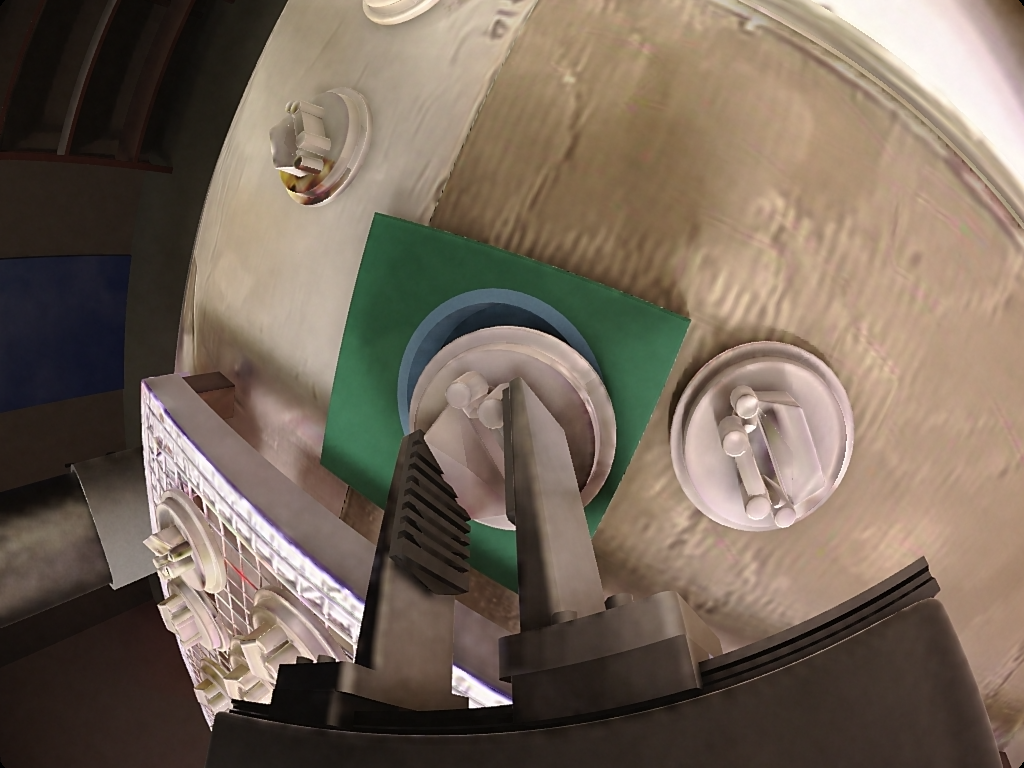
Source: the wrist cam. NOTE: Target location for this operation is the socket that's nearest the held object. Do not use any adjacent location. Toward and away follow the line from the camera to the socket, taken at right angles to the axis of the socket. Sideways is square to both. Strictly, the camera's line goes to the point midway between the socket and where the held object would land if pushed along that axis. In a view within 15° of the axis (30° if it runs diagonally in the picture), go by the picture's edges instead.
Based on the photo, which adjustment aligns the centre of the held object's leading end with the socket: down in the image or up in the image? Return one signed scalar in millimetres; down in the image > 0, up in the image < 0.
-10.0
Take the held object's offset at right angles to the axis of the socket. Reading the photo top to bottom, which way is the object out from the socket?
Toward the bottom
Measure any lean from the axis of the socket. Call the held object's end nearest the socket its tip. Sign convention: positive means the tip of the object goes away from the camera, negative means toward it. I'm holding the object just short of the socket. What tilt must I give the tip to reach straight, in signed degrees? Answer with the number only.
-7.5
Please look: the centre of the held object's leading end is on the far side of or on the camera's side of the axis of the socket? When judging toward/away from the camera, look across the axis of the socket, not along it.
Camera's side
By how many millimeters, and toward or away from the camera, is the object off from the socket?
7.9 mm toward the camera.
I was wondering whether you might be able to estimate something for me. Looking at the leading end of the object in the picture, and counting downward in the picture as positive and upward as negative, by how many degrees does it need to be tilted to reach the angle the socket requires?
+7.2°
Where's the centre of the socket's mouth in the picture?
[490, 408]
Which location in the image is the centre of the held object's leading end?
[509, 431]
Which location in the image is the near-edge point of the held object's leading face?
[603, 383]
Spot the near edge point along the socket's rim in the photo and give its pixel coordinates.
[580, 360]
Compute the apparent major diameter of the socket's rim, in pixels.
207
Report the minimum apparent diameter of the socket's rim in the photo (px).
181
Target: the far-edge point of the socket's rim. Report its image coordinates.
[418, 445]
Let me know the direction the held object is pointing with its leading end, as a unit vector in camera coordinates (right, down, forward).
[0.24, -0.20, 0.95]
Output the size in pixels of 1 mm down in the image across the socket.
2.9
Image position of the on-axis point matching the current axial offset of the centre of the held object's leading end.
[477, 413]
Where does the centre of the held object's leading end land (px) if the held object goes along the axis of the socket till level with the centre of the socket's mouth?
[521, 425]
